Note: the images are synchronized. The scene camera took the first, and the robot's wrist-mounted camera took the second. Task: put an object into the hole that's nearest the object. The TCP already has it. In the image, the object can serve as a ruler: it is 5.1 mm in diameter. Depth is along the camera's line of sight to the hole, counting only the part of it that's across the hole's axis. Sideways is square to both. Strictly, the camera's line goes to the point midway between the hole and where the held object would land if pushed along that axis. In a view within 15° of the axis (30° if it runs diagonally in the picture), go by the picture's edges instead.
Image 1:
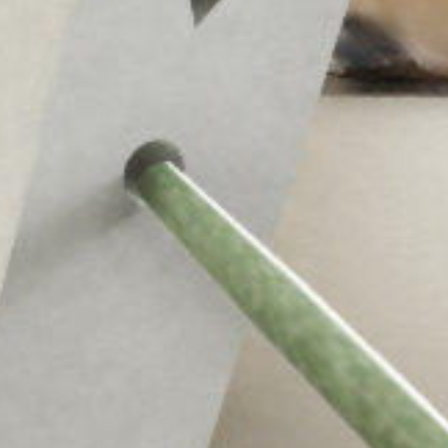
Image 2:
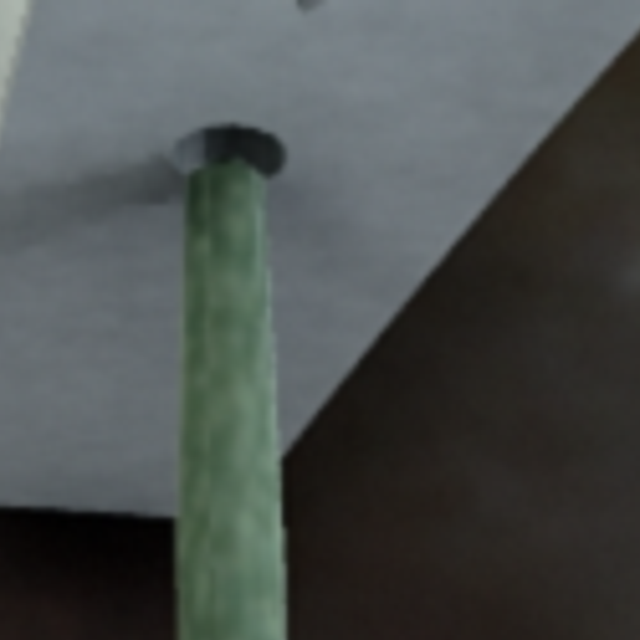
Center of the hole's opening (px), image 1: (153,172)
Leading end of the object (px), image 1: (152,177)
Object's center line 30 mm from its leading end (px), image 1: (342,369)
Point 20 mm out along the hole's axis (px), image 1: (274,256)
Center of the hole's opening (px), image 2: (229,156)
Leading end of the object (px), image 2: (223,163)
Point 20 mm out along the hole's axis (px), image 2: (225,502)
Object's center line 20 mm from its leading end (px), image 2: (229,528)
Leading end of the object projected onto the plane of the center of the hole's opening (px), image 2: (224,159)
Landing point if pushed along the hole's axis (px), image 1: (150,176)

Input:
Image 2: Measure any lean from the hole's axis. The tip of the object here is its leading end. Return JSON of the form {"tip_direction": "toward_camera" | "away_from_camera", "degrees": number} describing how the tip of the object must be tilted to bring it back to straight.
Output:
{"tip_direction": "away_from_camera", "degrees": 9}

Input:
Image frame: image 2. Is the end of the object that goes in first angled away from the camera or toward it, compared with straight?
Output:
toward

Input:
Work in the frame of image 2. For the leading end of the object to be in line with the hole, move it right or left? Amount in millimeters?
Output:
Right, 0.3 mm
